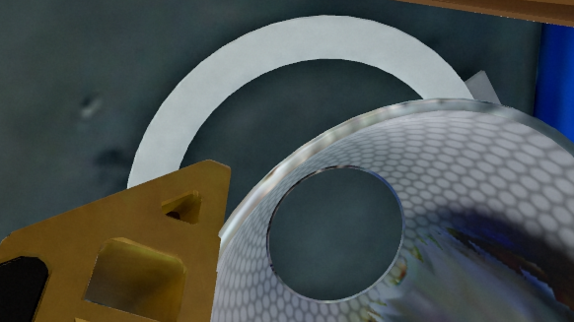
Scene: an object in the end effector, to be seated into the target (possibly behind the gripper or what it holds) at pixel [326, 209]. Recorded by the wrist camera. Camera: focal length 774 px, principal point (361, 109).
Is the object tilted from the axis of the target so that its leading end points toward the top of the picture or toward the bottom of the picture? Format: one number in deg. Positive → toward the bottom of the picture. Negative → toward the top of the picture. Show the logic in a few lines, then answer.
Leading end at (337, 235)
30 mm back along its center line: (391, 298)
If it were straight, that would be at (392, 295)
The difference has a component of 2.6 px toward the bottom of the picture
At about 5.42 px/mm, that's 2.6 / 5.42 = 0.5 mm
Its back end leans asin(0.5 / 30) = 1° that way, so its leading end points toward the top of the picture
So: -1

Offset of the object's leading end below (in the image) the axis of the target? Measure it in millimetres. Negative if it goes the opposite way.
-1.3
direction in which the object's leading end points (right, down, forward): [-0.34, -0.21, 0.92]
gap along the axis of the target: 19.5 mm
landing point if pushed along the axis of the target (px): (311, 206)
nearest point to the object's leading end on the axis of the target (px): (354, 238)
